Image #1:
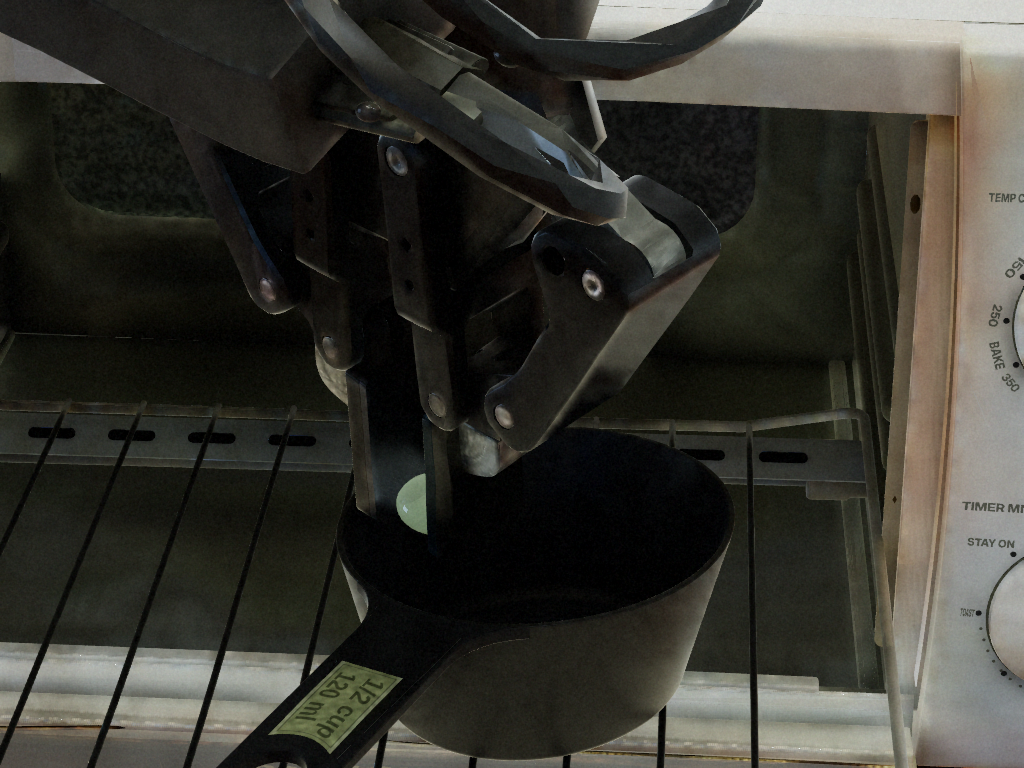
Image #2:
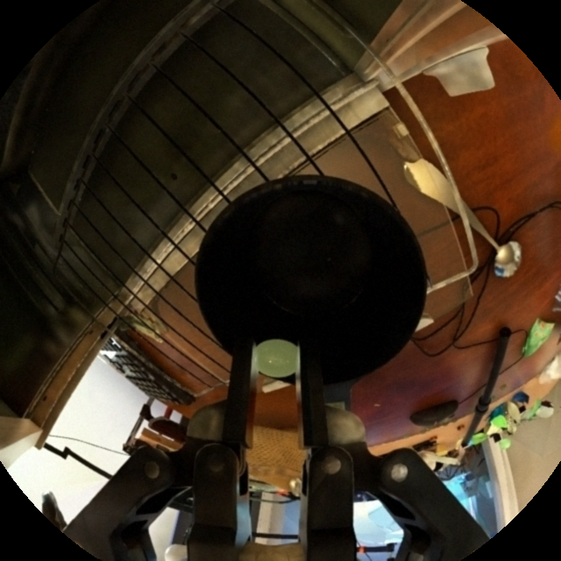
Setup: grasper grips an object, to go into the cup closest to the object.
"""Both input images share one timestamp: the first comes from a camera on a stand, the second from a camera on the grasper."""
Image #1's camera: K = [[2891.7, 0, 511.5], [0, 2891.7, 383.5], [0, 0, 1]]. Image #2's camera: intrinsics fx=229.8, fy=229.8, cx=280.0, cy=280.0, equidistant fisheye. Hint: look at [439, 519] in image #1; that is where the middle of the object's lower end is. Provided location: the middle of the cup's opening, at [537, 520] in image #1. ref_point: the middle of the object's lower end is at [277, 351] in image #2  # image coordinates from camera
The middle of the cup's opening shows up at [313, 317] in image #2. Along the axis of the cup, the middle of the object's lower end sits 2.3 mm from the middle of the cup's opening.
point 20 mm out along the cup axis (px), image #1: [538, 436]
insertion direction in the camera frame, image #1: [-0.01, 0.90, 0.43]
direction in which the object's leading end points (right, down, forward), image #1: [-0.08, 0.88, 0.47]
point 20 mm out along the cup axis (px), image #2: [313, 364]
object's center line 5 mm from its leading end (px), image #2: [277, 361]
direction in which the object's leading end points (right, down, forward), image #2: [0.01, -0.54, 0.84]
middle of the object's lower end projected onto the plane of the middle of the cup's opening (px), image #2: [277, 347]
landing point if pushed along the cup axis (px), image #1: [439, 529]
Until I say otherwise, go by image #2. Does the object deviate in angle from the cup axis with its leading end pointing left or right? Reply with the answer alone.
left
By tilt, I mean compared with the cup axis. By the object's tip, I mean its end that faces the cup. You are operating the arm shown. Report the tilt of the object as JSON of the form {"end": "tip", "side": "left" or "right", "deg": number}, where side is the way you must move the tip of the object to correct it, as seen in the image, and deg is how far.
{"end": "tip", "side": "right", "deg": 5.0}
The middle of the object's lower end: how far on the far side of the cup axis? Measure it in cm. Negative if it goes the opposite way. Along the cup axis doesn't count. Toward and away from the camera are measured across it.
1.7
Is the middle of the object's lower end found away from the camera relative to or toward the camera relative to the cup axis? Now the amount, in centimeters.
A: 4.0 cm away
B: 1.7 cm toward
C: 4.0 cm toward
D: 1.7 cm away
D
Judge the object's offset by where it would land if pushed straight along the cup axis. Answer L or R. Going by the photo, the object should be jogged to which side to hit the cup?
R
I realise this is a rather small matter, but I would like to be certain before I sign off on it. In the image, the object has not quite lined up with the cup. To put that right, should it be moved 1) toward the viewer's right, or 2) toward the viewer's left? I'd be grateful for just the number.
1
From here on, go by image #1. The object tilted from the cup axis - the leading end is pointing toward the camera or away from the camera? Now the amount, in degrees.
2.7° away
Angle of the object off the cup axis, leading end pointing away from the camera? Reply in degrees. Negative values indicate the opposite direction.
2.7
